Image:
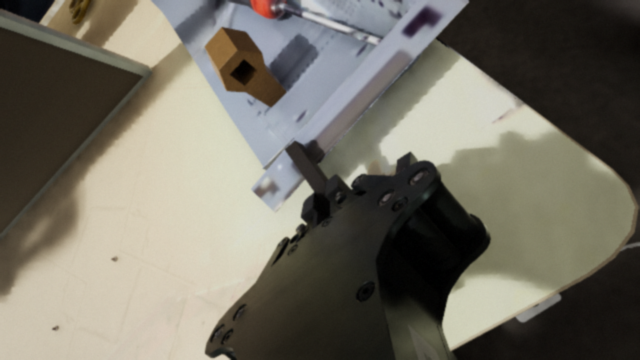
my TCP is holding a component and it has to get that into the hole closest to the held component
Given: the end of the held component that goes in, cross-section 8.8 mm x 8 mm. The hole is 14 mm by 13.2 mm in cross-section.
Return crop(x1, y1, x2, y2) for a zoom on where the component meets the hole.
crop(160, 10, 380, 230)
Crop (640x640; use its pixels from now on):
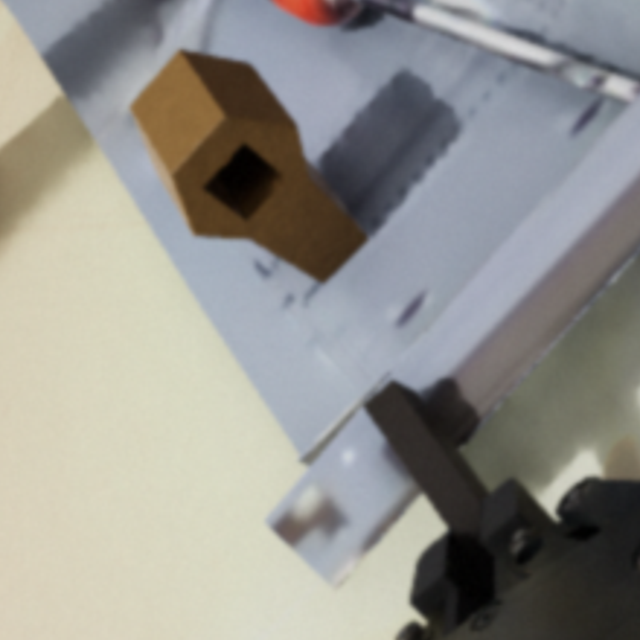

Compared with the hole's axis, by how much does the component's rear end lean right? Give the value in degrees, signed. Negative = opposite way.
+1

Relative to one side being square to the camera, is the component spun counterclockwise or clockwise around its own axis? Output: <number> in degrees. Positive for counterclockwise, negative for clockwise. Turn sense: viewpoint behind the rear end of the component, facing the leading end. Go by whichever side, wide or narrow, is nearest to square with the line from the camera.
+16

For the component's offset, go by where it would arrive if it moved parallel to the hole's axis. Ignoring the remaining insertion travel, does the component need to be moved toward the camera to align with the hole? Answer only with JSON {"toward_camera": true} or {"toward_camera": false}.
{"toward_camera": true}

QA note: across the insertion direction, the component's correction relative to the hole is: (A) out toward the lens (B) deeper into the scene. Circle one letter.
A

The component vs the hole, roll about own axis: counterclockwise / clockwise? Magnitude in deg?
0 deg

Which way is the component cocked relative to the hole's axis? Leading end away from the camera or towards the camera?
towards
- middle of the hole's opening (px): (245, 183)
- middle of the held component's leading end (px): (388, 396)
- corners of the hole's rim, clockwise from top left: (244, 142), (287, 178), (246, 220), (201, 188)
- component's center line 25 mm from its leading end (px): (460, 501)
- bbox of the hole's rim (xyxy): [201, 142, 287, 220]
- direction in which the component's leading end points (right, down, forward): [-0.54, -0.78, 0.32]
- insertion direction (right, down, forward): [-0.49, -0.73, 0.48]
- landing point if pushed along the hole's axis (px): (253, 194)
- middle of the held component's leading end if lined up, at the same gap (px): (381, 387)
